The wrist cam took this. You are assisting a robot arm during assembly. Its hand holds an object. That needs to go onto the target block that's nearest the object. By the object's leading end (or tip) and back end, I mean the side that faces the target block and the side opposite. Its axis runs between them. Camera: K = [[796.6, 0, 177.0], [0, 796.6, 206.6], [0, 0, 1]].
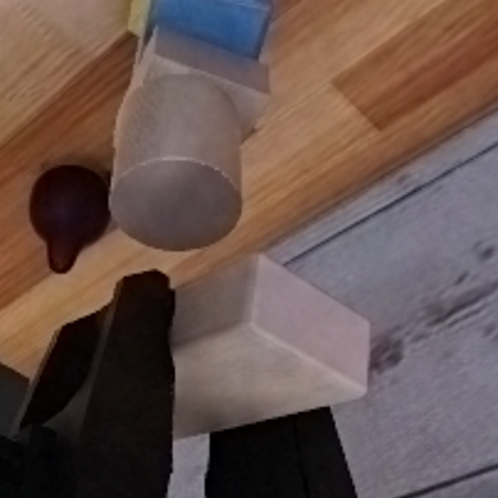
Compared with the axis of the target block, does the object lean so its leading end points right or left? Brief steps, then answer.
Leading end at [203, 326]
10 mm back along its center line: [195, 373]
If it were straight, that would be at [203, 369]
The difference has a component of 7.2 px left
At about 5.25 px/mm, that's 7.2 / 5.25 = 1.4 mm
Its back end leans asin(1.4 / 10) = 8° that way, so its leading end points right
Final answer: Right
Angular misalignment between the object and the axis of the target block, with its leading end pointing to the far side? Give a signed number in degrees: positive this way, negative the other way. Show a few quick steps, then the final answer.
If it were straight, the object would be seen about 53° from end-on
It's seen about 64° from end-on
Its back end leans 64 - 53 = 11° to the far side, so its leading end points to the near side
Final answer: -11
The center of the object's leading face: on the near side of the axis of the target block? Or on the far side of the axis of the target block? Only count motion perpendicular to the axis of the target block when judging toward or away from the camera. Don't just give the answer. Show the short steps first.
Leading end at [203, 326], target block at [175, 208]
Gap along the axis ≈ 27.5 mm
Pushed straight on, it lands at [205, 227]
Its miss has a component of 17.6 px to the far side
Scale that way ≈ 3.19 px/mm
Offset = 17.6 / 3.19 = 5.5 mm
Final answer: Far side
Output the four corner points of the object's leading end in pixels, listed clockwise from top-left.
[62, 333], [259, 244], [374, 317], [164, 383]
